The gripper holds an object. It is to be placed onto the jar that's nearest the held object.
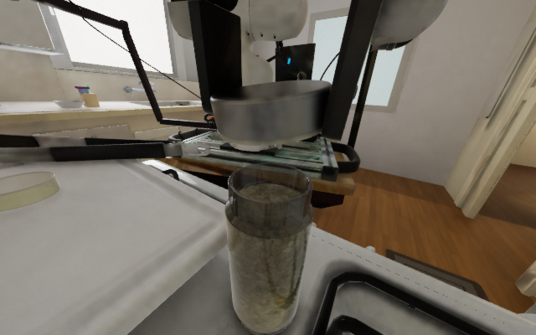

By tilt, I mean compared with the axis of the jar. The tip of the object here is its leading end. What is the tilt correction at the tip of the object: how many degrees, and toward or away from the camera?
7° toward the camera

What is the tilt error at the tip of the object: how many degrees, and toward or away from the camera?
7° away from the camera

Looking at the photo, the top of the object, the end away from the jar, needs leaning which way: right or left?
right

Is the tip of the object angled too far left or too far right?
Too far right

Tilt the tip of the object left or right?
Left

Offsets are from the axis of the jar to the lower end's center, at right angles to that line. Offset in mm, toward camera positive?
-2 mm
